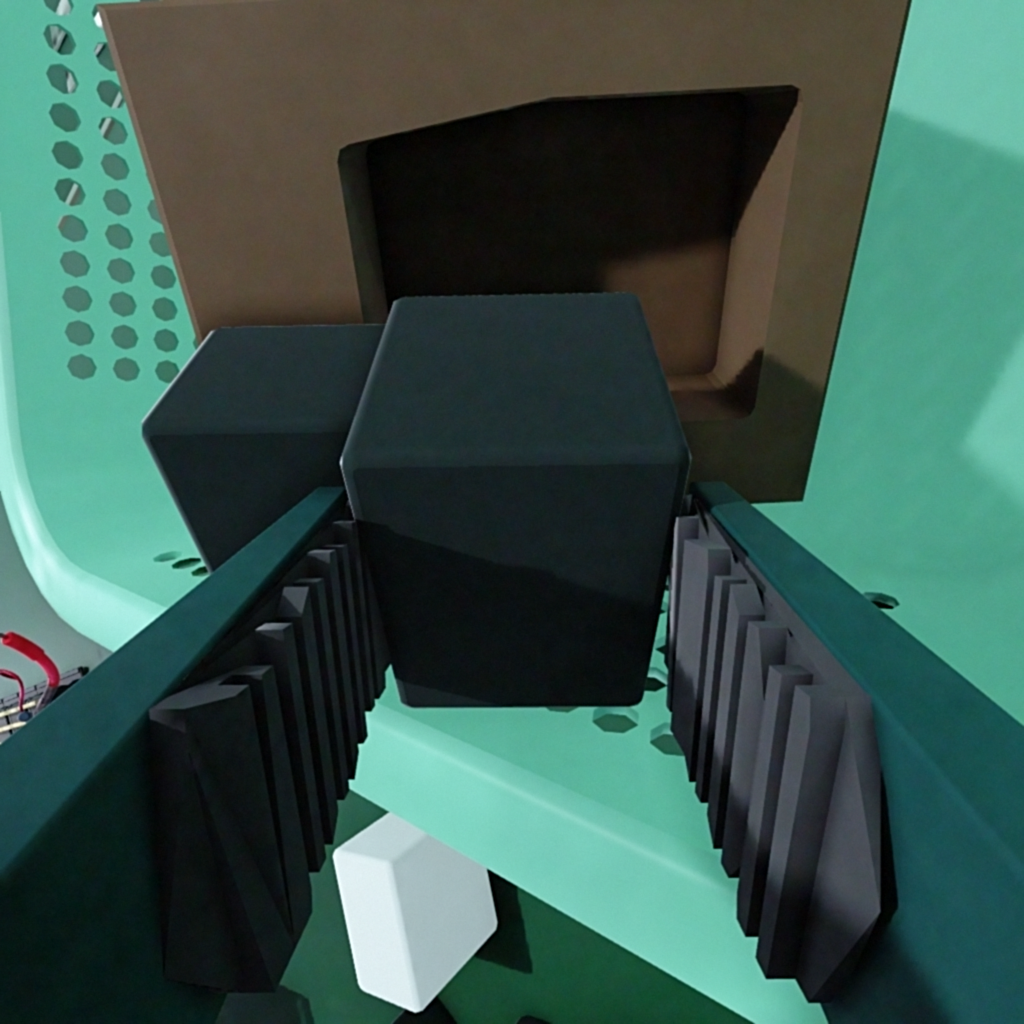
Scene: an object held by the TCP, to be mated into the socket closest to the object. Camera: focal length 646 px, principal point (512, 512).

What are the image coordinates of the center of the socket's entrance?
(567, 282)
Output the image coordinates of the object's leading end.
(435, 428)
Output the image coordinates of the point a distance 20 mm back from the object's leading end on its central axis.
(422, 509)
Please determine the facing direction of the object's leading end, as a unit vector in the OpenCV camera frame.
[0.01, -0.67, 0.75]
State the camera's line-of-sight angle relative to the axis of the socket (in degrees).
12.9°
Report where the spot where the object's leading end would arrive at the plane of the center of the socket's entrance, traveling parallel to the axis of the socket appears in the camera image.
(438, 416)
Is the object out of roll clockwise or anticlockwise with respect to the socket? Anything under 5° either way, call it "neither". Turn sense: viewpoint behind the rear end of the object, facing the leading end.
neither
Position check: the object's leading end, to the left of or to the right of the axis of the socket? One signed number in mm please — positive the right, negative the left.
-21.0
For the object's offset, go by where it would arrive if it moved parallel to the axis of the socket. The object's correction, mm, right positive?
21.0 mm
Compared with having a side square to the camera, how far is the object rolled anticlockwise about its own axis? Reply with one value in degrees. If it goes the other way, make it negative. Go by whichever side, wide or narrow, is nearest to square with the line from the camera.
13.6
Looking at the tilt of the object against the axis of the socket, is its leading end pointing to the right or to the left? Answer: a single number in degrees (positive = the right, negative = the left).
1.5
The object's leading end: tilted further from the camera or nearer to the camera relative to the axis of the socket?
nearer
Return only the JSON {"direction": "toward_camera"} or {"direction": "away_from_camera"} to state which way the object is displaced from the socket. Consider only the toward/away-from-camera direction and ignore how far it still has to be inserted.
{"direction": "away_from_camera"}
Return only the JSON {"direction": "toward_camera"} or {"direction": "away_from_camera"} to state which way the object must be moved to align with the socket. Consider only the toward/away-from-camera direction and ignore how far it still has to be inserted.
{"direction": "toward_camera"}
